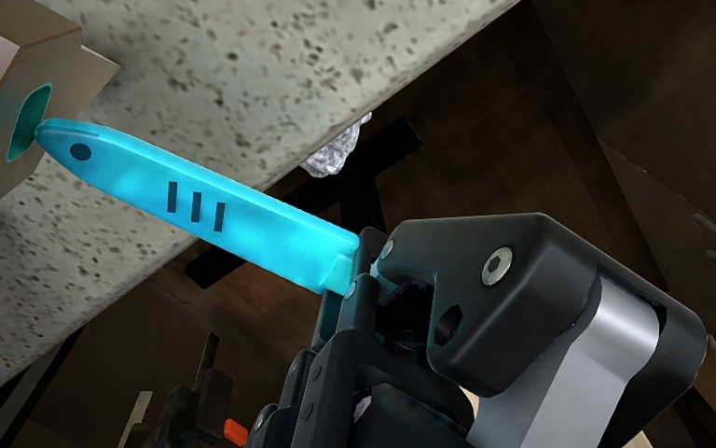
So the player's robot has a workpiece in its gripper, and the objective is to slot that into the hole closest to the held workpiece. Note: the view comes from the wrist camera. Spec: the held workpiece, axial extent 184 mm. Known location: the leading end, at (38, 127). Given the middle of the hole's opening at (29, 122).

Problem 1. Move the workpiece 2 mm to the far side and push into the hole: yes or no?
No. Swing the workpiece's back end 2° to the near side, pivoting on its leading end. Then make that move, and push it straight in.

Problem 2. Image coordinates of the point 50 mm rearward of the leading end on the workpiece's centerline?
(219, 211)

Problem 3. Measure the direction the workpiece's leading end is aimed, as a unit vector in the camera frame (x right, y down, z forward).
[-0.83, -0.43, -0.37]

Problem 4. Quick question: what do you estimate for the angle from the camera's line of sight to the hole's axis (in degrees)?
73°

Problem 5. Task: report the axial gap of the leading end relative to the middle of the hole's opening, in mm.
3 mm

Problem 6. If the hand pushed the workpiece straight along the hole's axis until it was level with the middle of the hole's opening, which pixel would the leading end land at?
(26, 121)
